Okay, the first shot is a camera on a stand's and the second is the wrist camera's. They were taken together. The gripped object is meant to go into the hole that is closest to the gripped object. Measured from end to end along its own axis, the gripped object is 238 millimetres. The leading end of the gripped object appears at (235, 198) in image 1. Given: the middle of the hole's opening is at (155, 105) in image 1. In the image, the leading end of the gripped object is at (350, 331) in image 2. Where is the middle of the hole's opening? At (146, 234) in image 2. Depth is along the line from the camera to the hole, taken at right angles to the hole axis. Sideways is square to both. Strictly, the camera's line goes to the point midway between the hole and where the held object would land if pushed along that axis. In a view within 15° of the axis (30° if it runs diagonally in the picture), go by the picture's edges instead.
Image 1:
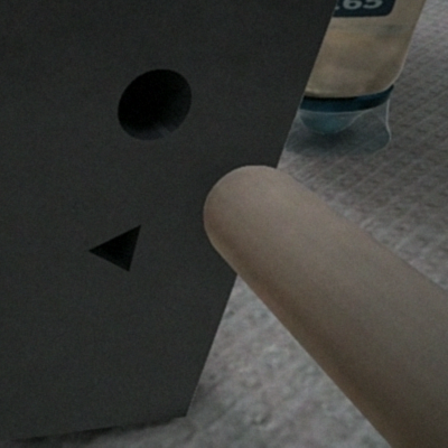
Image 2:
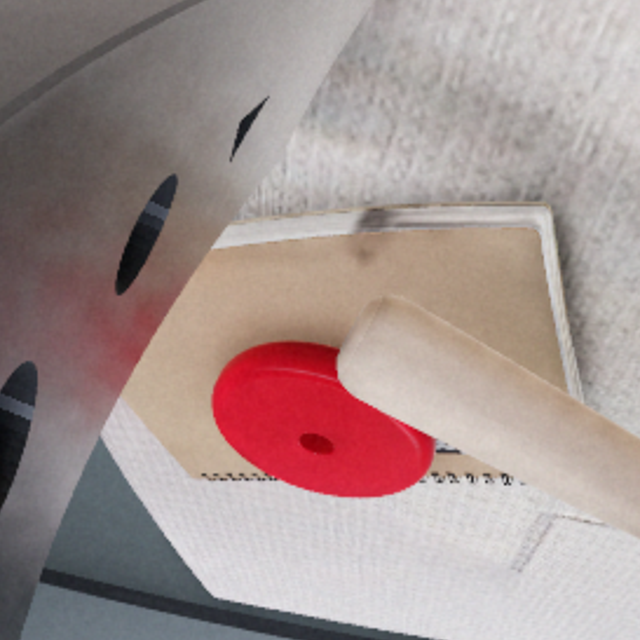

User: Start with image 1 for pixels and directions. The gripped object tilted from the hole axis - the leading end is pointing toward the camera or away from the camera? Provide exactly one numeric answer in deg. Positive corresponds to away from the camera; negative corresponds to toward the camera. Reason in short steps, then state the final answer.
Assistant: Leading end at (235, 198)
20 mm back along its center line: (329, 280)
If it were straight, that would be at (327, 286)
The difference has a component of 3.7 px toward the camera
At about 5.04 px/mm, that's 3.7 / 5.04 = 0.7 mm
Its tail end leans asin(0.7 / 20) = 2° that way, so its leading end points away from the camera
Answer: 2
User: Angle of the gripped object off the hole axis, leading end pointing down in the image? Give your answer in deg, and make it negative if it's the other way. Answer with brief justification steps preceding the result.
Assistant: Leading end at (235, 198)
20 mm back along its center line: (329, 280)
If it were straight, that would be at (327, 286)
The difference has a component of 6.0 px up in the image
At about 8.34 px/mm, that's 6.0 / 8.34 = 0.7 mm
Its tail end leans asin(0.7 / 20) = 2° that way, so its leading end points down in the image
Answer: 2
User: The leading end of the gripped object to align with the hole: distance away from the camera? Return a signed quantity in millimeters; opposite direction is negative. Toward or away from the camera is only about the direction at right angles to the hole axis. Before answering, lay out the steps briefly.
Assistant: Image 1: leading end at (235, 198), hole at (155, 105)
Image 2: leading end at (350, 331), hole at (146, 234)
Let g be the gap along the axis, d the offset away from image 1's camera, and s the offset downward in image 1
s ≈ 2.0 mm
In image 1 it looks 18.7 mm out along the axis: 0.58 g + 0.81 d - 0.01 s = 18.7
In image 2 it looks 32.0 mm out along the axis: 0.97 g - 0.01 d + 0.23 s = 32.0
Solving: g = 32.5 mm, d = -0.2 mm
Answer: 0.2
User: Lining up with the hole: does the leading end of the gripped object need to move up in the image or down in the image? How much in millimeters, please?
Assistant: up, 2.0 mm
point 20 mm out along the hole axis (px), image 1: (205, 151)
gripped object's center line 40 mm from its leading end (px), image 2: (580, 452)
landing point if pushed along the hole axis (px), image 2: (148, 237)
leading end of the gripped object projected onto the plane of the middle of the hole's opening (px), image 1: (147, 111)
